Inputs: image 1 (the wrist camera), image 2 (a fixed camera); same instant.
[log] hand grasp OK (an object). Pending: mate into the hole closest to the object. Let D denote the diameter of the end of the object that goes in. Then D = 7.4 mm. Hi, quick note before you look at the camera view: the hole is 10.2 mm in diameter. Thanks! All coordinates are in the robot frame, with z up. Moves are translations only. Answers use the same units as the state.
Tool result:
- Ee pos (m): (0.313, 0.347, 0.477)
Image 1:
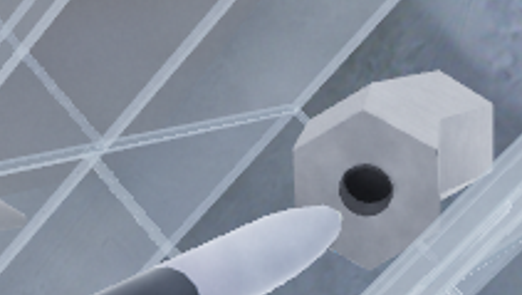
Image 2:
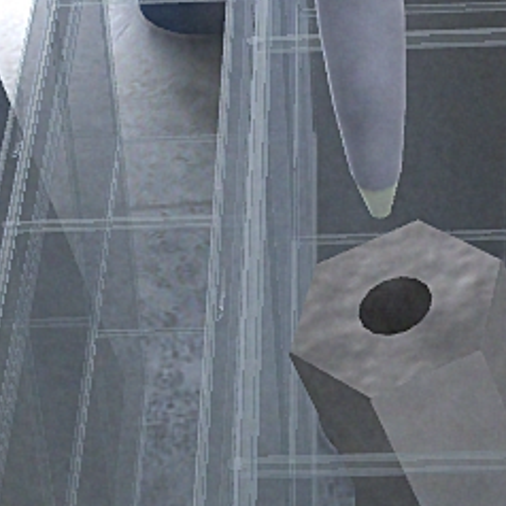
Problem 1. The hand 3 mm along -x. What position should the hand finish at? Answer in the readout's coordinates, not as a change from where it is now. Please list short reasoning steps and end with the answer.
Now at (0.313, 0.347, 0.477)
Move by (-0.003, 0.000, 0.000)
x: 0.313 - 0.003 = 0.310
y: 0.347 + 0.000 = 0.347
z: 0.477 + 0.000 = 0.477
=> (0.310, 0.347, 0.477)
